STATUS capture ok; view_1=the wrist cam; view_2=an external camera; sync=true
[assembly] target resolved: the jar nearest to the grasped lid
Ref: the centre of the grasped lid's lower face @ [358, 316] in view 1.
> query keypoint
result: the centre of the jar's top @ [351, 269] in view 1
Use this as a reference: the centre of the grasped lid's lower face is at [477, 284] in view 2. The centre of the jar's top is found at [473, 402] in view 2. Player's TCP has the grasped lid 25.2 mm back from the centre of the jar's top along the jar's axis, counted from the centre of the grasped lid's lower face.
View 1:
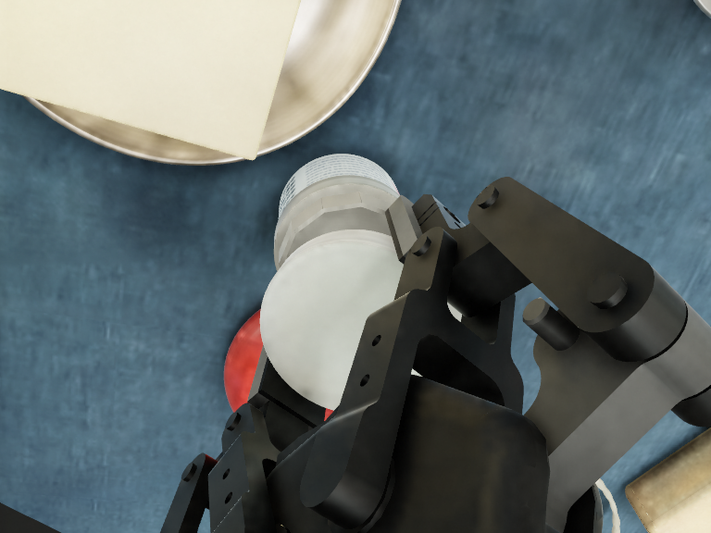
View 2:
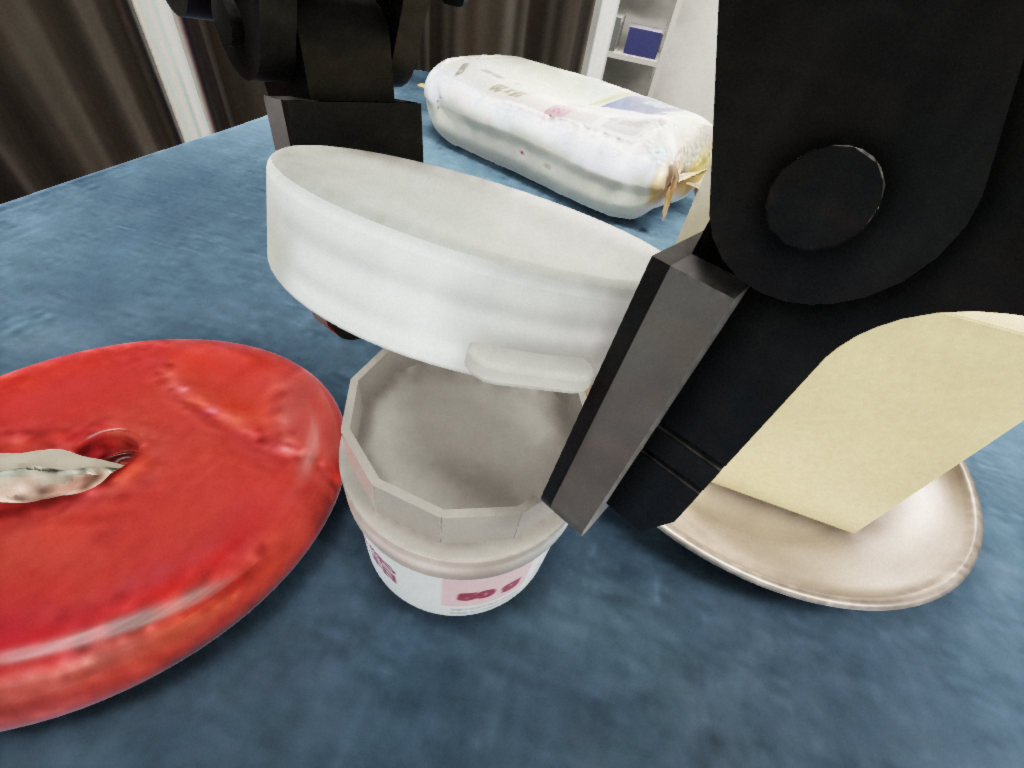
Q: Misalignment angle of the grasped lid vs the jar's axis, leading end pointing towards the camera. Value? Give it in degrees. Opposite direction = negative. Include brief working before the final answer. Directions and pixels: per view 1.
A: Leading end at [358, 316]
10 mm back along its center line: [353, 332]
If it were straight, that would be at [362, 337]
The difference has a component of 5.4 px towards the camera
At about 2.99 px/mm, that's 5.4 / 2.99 = 1.8 mm
Its back end leans asin(1.8 / 10) = 10° that way, so its leading end points away from the camera
Answer: -10
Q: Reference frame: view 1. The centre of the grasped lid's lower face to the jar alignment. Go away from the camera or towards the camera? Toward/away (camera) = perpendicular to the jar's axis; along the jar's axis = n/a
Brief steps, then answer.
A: View 1: leading end at [358, 316], jar at [351, 269]
View 2: leading end at [477, 284], jar at [473, 402]
Let g be the gap along the axis, d the offset away from view 1's camera, and s the offset to the right in view 1
s ≈ -0.5 mm
In view 1 it looks 13.6 mm out along the axis: 0.5 g + 0.87 d = 13.6
In view 2 it looks 16.9 mm out along the axis: 0.66 g - 0.14 d - 0.74 s = 16.9
Solving: g = 25.3 mm, d = 1.1 mm
Answer: Towards
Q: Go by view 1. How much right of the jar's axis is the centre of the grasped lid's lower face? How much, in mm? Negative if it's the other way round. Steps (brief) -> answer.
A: Leading end at [358, 316], jar at [351, 269]
Gap along the axis ≈ 25.2 mm
Pushed straight on, it lands at [350, 272]
Its miss has a component of 1.4 px left
Scale that way ≈ 3.1 px/mm
Offset = 1.4 / 3.1 = 0.5 mm
Answer: -0.5
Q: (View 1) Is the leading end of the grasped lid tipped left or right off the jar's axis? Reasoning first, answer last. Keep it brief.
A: Leading end at [358, 316]
10 mm back along its center line: [353, 332]
If it were straight, that would be at [362, 337]
The difference has a component of 8.1 px left
At about 3.69 px/mm, that's 8.1 / 3.69 = 2.2 mm
Its back end leans asin(2.2 / 10) = 13° that way, so its leading end points right
Answer: Right
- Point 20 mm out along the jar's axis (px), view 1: [357, 302]
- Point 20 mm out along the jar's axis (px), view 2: [482, 315]
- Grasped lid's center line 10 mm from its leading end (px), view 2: [495, 212]
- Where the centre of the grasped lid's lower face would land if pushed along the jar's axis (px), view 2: [466, 400]
